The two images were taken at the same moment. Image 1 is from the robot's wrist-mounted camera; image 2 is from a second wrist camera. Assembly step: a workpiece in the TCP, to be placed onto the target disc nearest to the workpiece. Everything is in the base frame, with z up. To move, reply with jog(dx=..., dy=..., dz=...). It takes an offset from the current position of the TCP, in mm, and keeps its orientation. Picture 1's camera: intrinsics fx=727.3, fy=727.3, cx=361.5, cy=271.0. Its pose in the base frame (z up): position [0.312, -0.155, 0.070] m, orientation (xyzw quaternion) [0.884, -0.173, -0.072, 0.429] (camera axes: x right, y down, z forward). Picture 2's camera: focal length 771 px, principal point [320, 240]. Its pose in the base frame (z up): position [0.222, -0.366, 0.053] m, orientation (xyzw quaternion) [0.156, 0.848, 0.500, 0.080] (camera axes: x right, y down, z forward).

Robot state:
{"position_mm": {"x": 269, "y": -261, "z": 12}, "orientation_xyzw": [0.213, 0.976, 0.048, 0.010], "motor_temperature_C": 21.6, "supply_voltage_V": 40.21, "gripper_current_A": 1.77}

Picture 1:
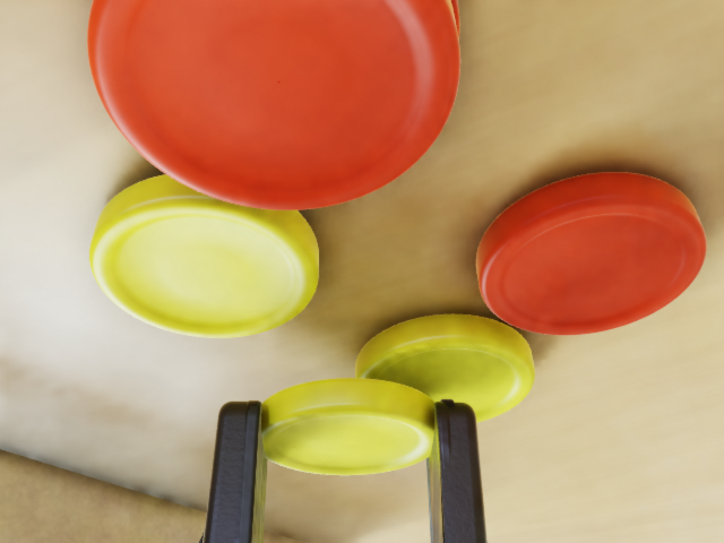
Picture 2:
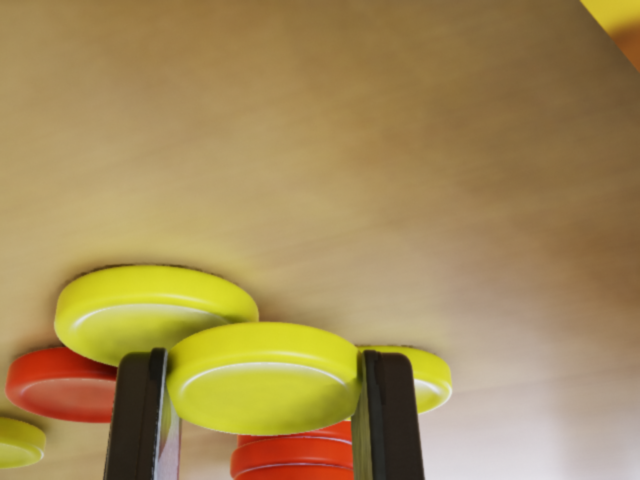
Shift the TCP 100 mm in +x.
jog(dx=100, dy=0, dz=0)
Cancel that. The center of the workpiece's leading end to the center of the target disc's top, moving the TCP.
jog(dx=16, dy=-6, dz=-5)
